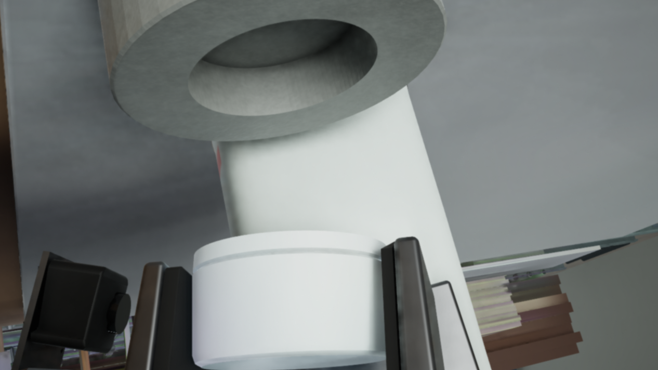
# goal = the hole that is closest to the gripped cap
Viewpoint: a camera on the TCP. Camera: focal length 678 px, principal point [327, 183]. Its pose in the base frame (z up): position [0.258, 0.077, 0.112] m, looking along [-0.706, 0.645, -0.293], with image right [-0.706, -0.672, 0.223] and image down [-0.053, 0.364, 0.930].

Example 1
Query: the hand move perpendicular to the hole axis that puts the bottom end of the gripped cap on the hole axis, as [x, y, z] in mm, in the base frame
[-1.2, -8.1, 0.0]
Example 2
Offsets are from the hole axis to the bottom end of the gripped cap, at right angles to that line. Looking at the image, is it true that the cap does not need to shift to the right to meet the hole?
No
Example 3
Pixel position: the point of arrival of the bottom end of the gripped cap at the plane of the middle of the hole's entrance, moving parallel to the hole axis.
[255, 90]
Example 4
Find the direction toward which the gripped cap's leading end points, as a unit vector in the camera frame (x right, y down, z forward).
[-0.05, -0.95, 0.32]
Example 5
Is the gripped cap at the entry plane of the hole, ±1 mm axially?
No
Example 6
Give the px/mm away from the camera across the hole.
2.2
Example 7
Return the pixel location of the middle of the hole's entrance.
[284, 73]
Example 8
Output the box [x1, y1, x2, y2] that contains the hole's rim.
[188, 19, 377, 115]
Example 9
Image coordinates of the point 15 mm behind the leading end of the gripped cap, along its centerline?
[294, 333]
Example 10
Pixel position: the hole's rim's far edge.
[291, 111]
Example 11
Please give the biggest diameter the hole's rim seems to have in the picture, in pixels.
193 px
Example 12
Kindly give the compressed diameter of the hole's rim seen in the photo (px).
89 px
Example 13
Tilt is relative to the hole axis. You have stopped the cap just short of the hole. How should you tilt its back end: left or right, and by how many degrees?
Right, 10°
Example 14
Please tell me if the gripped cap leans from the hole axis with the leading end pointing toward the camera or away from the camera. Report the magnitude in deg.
Away, 1°
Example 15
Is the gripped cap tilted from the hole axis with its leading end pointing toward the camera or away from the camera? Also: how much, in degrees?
Away, 1°
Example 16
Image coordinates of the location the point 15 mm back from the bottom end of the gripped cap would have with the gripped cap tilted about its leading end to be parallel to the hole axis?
[307, 331]
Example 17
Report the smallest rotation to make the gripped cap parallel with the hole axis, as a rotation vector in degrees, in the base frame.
[6, -8, 0]
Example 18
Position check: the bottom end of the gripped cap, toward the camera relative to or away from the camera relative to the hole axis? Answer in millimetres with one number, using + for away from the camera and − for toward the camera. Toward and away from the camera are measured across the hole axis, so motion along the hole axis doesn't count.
4.9
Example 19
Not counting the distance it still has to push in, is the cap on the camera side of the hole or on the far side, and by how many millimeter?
On the far side, 4.9 mm.
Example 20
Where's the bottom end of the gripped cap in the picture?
[291, 255]
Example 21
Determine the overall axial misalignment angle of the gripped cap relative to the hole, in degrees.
10°
